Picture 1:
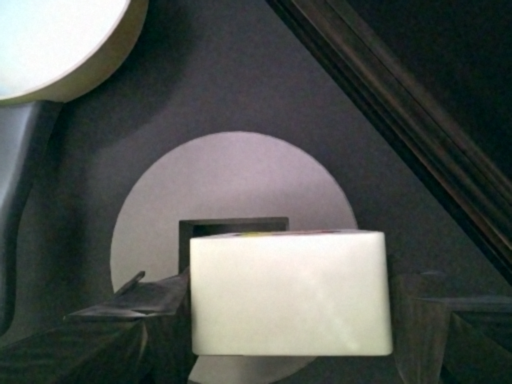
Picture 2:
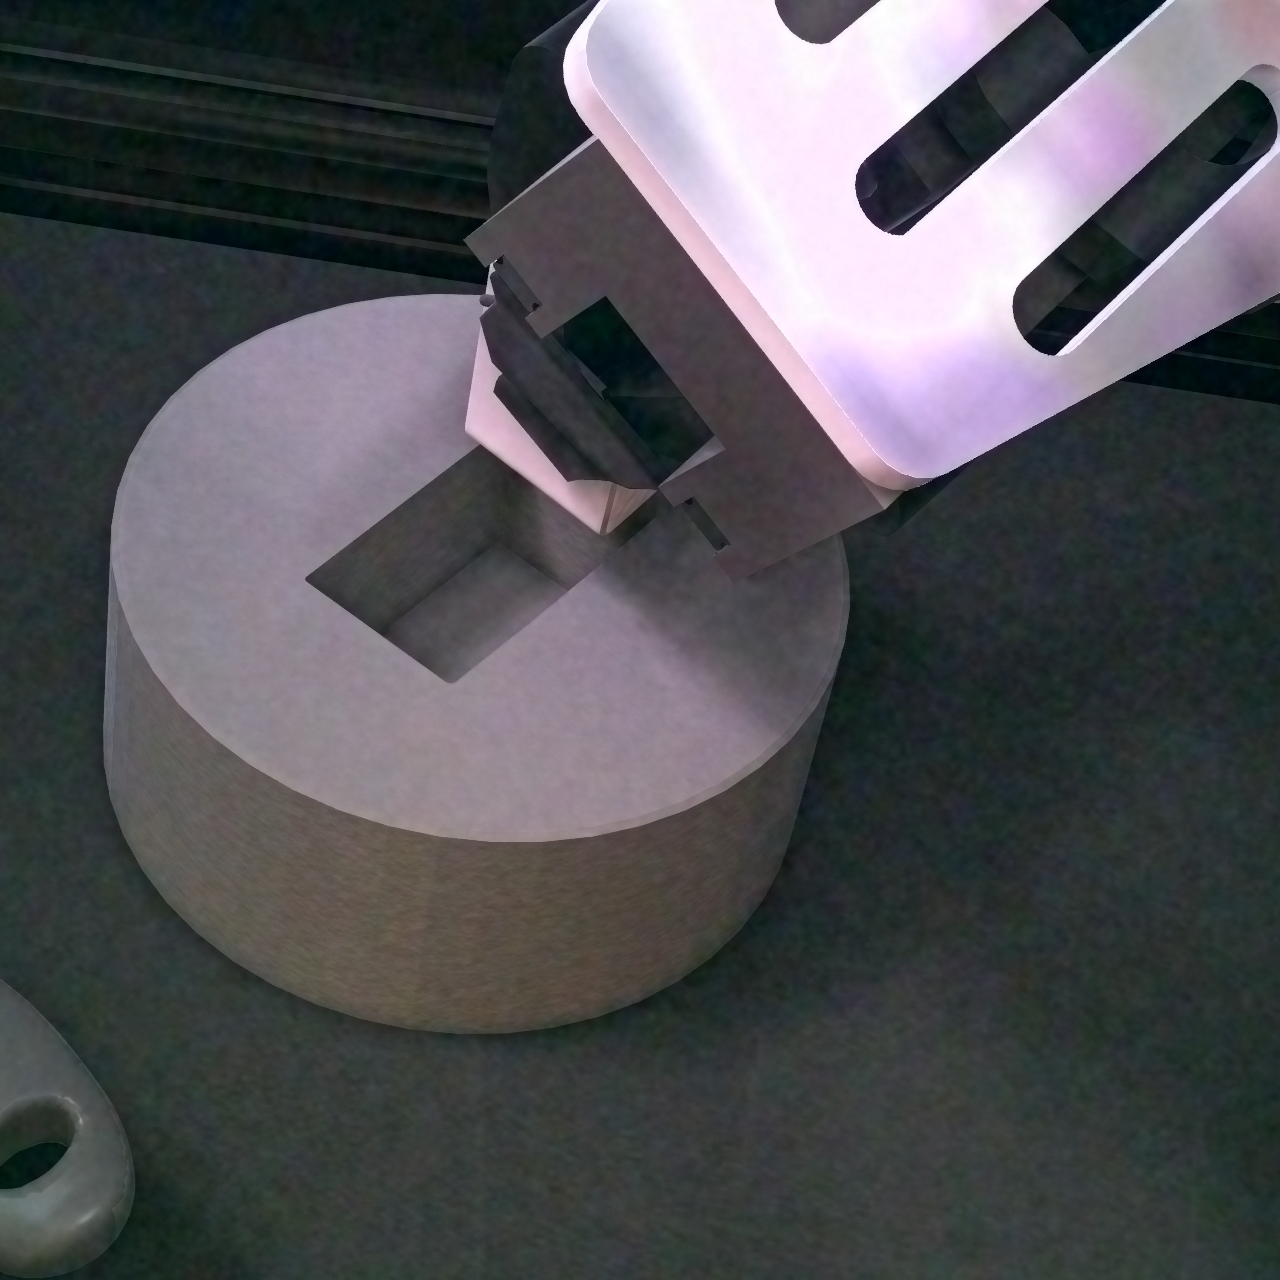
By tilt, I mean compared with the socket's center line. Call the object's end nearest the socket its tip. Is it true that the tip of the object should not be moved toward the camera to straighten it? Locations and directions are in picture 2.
No
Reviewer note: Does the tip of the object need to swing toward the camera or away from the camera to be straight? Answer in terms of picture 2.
The tip needs to swing 7° toward the camera.
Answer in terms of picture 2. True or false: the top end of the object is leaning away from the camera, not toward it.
False
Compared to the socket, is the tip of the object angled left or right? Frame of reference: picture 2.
Left.
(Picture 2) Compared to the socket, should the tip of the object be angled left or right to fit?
Right.
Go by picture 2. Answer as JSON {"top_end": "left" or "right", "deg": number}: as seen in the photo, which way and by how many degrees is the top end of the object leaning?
{"top_end": "right", "deg": 2}
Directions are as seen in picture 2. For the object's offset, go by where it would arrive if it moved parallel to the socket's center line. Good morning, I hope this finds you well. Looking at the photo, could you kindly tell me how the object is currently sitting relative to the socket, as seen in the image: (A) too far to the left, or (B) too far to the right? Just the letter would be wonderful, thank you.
B
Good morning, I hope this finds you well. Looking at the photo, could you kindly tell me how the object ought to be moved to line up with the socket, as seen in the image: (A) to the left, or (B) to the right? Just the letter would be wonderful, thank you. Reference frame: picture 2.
A
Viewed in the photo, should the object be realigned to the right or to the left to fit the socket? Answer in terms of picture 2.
Left
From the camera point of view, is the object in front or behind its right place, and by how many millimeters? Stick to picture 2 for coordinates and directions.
Behind, 12.6 mm
